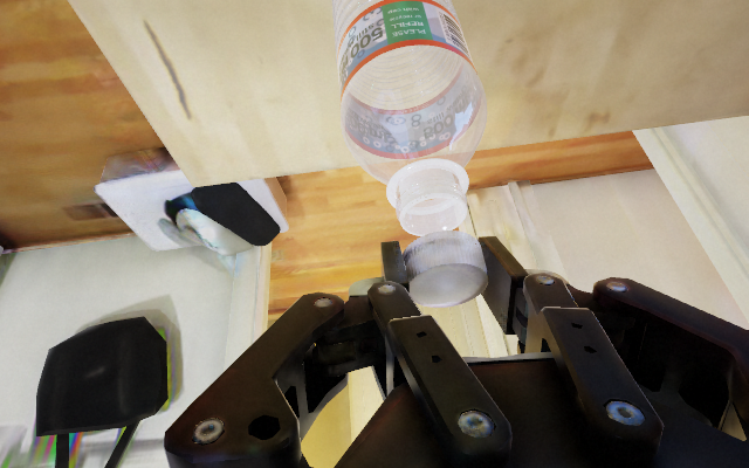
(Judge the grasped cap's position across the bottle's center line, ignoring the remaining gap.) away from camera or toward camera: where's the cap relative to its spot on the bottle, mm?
away from camera, 12.0 mm
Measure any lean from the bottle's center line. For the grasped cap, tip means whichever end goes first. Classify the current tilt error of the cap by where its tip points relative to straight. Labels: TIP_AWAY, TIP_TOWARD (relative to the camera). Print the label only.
TIP_AWAY
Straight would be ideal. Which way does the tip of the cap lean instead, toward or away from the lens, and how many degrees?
Away from the lens, 5°
